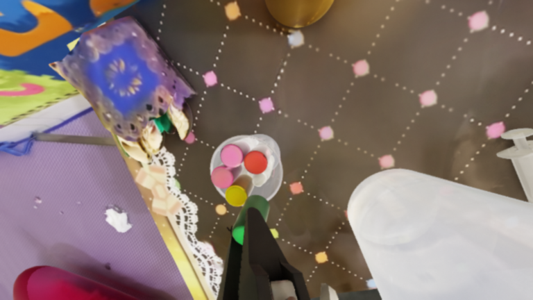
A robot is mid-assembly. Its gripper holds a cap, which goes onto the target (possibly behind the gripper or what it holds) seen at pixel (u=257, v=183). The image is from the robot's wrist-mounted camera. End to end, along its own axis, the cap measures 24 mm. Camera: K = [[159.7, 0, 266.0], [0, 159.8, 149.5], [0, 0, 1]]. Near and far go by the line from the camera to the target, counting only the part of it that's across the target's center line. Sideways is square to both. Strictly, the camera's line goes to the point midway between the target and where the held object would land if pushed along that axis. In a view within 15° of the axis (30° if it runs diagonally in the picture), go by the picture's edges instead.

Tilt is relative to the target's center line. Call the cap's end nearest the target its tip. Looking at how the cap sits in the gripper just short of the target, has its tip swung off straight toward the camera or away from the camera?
Its tip has swung 12° toward the camera.
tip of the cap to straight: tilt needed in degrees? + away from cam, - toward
+12°
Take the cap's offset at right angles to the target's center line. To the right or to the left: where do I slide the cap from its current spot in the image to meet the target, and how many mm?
To the left, 5.8 mm
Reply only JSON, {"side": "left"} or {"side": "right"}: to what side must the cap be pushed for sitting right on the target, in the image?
{"side": "left"}
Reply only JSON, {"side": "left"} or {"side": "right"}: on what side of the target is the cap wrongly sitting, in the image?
{"side": "right"}
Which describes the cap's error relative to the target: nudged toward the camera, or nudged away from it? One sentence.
It's nudged away from the camera.
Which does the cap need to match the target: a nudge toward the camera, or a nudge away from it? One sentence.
It needs a nudge toward the camera.
